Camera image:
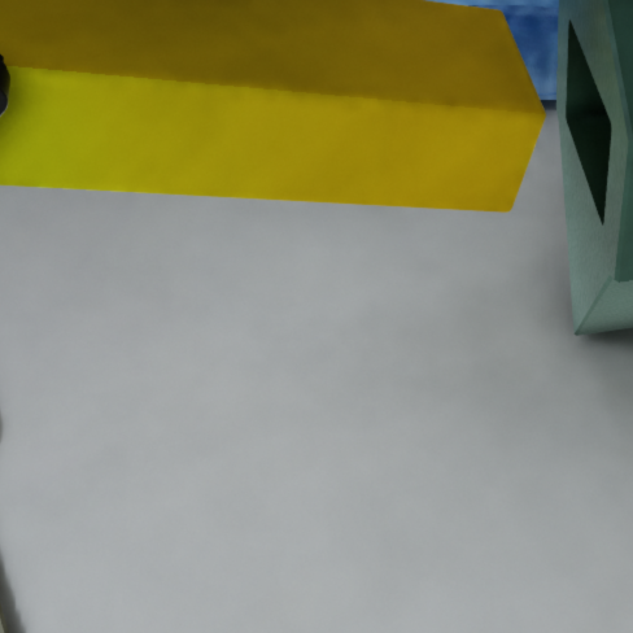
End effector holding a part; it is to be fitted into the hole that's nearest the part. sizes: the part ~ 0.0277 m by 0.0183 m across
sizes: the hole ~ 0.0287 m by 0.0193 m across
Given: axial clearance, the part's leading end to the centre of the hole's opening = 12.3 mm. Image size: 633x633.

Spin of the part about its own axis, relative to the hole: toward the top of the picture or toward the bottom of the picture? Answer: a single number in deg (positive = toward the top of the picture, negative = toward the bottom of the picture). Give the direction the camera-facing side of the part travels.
0
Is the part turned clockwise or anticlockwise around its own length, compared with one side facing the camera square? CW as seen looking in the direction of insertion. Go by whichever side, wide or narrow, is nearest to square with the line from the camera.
Clockwise
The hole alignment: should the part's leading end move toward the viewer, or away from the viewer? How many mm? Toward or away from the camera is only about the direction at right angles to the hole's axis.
Away, 1.6 mm
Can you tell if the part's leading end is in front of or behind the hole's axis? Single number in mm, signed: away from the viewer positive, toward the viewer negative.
-1.6
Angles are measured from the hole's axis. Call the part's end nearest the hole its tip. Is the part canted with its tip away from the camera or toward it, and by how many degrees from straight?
Tip away from the camera, 14°
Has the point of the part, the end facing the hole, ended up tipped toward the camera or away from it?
Away from it
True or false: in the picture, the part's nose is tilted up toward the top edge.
False
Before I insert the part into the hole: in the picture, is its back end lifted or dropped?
Lifted
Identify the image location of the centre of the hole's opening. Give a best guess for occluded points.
(586, 121)
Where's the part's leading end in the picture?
(507, 110)
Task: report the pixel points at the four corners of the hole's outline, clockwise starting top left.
(569, 16), (612, 125), (603, 228), (565, 118)
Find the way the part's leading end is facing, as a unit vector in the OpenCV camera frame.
[0.96, 0.00, 0.29]
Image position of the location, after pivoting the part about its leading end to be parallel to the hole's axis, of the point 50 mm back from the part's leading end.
(187, 156)
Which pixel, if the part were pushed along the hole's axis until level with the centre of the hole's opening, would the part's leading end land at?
(586, 99)
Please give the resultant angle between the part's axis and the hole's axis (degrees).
18°
